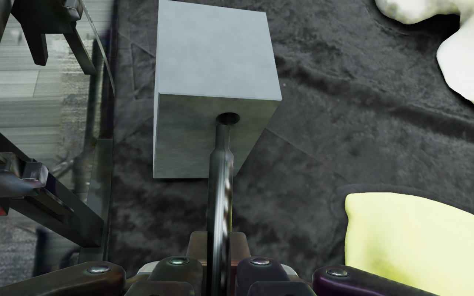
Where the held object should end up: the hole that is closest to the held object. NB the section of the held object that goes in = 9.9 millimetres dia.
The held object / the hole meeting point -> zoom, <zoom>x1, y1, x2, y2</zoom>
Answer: <zoom>160, 80, 290, 210</zoom>
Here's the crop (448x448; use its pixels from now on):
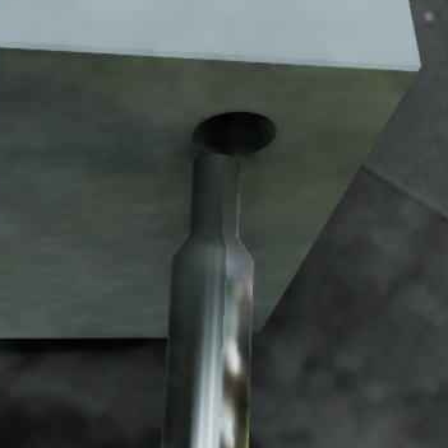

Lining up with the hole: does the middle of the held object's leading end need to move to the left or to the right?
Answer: Right

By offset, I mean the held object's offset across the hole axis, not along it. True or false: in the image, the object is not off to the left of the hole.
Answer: False

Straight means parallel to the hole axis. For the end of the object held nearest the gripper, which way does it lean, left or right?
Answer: left

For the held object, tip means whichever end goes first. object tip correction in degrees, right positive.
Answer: -7

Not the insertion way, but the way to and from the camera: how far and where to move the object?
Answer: 2.8 mm closer to the camera

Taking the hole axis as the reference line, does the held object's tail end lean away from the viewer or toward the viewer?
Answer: Away

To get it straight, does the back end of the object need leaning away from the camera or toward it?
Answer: Toward the camera
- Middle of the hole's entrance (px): (234, 134)
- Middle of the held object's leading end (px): (216, 163)
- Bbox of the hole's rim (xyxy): [191, 111, 276, 156]
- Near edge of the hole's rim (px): (232, 111)
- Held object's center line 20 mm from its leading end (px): (210, 316)
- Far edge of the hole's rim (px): (236, 156)
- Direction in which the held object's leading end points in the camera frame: [0.02, -0.94, 0.33]
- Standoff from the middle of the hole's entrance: 2.2 mm
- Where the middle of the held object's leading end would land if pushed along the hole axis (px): (215, 148)
